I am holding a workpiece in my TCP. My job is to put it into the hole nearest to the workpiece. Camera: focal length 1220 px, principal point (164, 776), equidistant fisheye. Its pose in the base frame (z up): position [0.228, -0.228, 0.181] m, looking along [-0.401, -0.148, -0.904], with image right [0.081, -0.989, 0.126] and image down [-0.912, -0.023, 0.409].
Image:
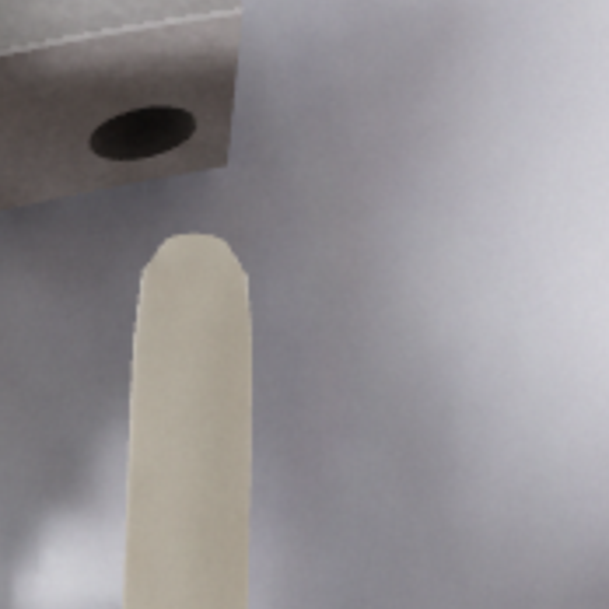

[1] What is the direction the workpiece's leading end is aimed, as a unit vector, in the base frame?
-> [0.85, -0.03, -0.52]
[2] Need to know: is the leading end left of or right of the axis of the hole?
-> right
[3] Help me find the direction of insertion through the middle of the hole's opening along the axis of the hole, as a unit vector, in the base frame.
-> [0.82, 0.24, -0.53]
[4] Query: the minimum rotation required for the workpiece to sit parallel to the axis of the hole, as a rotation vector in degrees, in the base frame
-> [8, 2, 13]
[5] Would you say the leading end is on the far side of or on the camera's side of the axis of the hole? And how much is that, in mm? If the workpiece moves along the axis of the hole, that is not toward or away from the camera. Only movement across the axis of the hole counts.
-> 3.4 mm to the camera's side
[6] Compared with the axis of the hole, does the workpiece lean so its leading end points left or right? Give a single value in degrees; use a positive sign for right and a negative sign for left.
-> 15
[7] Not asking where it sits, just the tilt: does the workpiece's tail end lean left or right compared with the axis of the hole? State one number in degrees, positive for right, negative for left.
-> -15
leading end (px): (195, 245)
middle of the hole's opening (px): (142, 134)
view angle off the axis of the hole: 54°
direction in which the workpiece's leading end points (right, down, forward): [0.03, -0.99, 0.13]
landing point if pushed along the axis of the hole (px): (154, 113)
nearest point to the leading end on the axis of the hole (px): (182, 265)
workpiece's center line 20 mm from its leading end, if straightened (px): (243, 406)
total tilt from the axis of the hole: 15°
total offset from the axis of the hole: 3.9 mm
